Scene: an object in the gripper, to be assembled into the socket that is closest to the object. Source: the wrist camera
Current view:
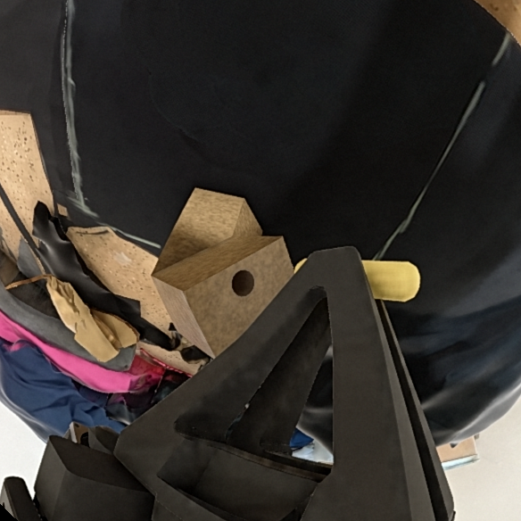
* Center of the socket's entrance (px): [243, 283]
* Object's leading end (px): [299, 272]
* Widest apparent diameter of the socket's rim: 27 px
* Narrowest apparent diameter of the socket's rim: 22 px
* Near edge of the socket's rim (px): [231, 281]
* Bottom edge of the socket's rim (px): [240, 296]
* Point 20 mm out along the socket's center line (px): [273, 290]
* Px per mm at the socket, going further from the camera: 2.0
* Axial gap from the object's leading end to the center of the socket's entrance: 32.5 mm
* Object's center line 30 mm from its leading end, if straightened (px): [378, 279]
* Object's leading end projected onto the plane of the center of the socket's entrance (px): [245, 265]
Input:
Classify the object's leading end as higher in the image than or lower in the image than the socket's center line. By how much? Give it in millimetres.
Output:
Higher, 7.5 mm
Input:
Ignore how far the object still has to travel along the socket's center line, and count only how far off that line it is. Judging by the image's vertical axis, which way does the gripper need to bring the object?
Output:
Down
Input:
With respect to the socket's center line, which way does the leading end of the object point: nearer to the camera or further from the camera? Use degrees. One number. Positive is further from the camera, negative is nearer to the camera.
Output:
-7
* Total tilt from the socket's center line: 7°
